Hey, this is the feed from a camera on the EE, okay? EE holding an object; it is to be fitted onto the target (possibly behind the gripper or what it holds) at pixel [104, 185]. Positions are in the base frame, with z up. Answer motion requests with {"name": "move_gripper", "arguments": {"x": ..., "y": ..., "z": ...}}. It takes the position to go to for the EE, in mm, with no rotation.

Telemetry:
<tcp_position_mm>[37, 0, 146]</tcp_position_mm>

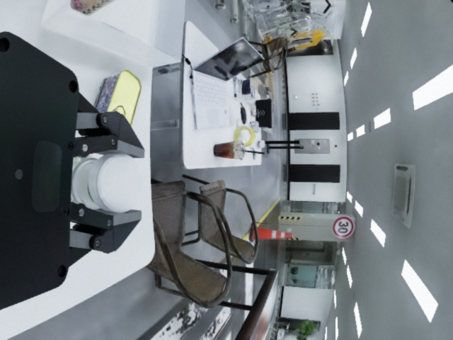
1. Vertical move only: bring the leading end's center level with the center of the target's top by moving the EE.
{"name": "move_gripper", "arguments": {"x": 37, "y": 0, "z": 128}}
